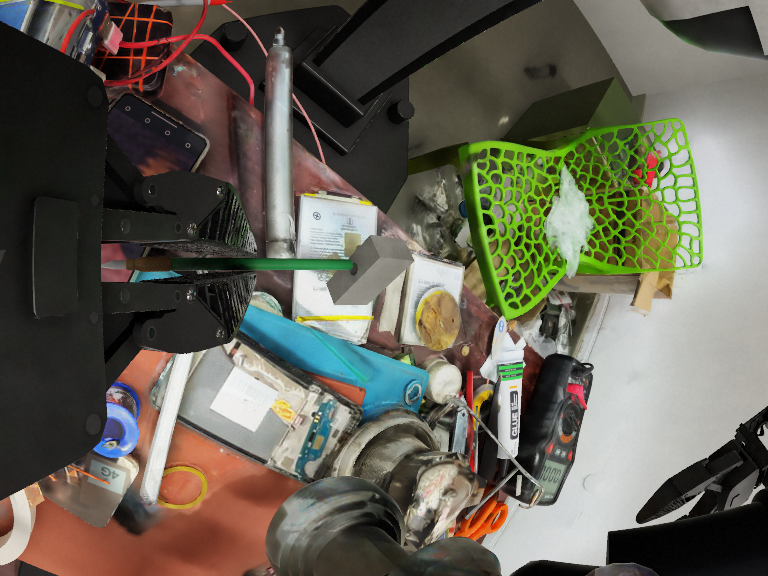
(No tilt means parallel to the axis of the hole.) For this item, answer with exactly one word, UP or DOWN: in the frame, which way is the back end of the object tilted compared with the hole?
DOWN

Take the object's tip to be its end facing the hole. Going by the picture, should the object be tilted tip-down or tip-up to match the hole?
tip-down

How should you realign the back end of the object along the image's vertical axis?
Tilt it up

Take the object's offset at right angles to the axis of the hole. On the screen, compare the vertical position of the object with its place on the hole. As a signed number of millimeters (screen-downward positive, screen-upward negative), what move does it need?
+2.5 mm

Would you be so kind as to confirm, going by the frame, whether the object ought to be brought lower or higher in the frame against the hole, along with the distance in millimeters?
Lower, 2.5 mm

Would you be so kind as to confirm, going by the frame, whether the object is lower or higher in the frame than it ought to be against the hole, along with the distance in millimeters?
Higher, 2.5 mm

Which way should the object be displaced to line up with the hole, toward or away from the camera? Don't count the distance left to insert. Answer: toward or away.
away

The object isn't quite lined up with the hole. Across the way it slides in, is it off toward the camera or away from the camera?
toward

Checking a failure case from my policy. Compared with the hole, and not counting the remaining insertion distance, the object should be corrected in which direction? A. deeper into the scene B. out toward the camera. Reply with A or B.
A
